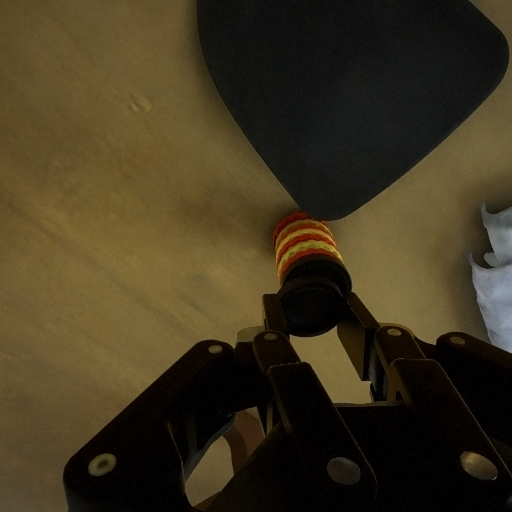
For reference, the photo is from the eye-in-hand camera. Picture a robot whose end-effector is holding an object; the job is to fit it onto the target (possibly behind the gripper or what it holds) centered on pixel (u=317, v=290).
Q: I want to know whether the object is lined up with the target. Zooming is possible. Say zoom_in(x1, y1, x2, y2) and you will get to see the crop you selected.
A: zoom_in(230, 210, 390, 370)
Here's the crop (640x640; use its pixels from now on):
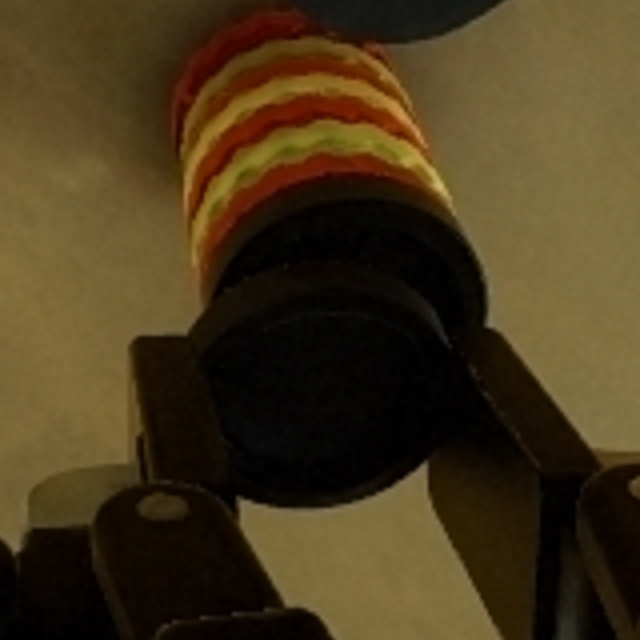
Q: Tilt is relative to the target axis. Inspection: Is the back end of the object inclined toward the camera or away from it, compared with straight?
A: The back end is inclined 3° away from the camera.
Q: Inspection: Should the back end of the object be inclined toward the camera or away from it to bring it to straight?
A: The back end should be inclined 3° toward the camera.
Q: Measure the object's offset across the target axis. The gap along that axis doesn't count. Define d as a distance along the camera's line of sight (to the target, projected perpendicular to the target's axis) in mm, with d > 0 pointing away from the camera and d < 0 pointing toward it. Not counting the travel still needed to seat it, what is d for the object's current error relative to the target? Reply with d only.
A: 3.3
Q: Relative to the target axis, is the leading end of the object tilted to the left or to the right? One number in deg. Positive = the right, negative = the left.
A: 0
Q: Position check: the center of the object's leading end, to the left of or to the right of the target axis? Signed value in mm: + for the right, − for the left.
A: -5.7
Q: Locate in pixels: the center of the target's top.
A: (348, 323)
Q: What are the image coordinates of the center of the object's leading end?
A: (309, 370)
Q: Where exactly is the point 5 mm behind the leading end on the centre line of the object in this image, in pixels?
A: (317, 399)
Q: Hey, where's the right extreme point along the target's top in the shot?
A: (488, 284)
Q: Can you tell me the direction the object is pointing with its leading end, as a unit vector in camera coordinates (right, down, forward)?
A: [-0.06, -0.53, 0.85]
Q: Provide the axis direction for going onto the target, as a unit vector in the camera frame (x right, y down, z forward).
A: [-0.04, -0.48, 0.87]
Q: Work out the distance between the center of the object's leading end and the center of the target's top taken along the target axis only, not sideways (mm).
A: 2.2
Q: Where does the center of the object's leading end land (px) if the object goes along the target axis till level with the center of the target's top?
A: (306, 359)
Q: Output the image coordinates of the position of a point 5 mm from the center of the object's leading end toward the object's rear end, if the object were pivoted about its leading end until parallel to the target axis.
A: (317, 397)
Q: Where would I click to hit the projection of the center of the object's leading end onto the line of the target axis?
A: (352, 334)
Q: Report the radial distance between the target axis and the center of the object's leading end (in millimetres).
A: 6.5
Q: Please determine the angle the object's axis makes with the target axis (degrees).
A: 3
